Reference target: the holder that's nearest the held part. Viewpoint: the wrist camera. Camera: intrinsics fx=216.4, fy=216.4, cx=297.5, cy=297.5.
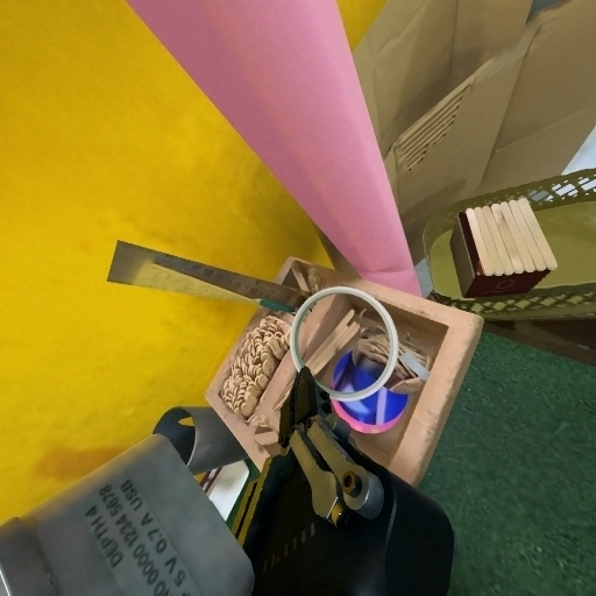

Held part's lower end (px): (339,341)
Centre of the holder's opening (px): (354,365)
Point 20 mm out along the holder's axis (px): (349,361)
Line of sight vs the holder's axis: 13°
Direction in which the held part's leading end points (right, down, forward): [0.52, 0.14, 0.84]

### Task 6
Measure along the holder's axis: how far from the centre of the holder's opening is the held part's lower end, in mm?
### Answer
Can't tell exactly from nearly end-on: about 15 to 36 mm. A side view would help.
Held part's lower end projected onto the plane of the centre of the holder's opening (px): (346,348)

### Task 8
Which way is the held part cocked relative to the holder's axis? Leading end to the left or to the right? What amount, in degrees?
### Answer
Right, 9°

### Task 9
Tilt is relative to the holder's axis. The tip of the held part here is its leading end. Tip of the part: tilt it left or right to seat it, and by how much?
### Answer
Left by 9°

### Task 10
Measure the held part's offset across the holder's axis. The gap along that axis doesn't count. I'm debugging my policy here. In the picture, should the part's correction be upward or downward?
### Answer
Downward

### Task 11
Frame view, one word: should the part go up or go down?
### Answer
down

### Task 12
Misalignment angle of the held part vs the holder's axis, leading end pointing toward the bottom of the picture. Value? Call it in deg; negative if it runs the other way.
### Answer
-15

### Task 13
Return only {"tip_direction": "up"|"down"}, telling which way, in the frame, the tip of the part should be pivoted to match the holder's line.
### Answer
{"tip_direction": "down"}
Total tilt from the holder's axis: 17°
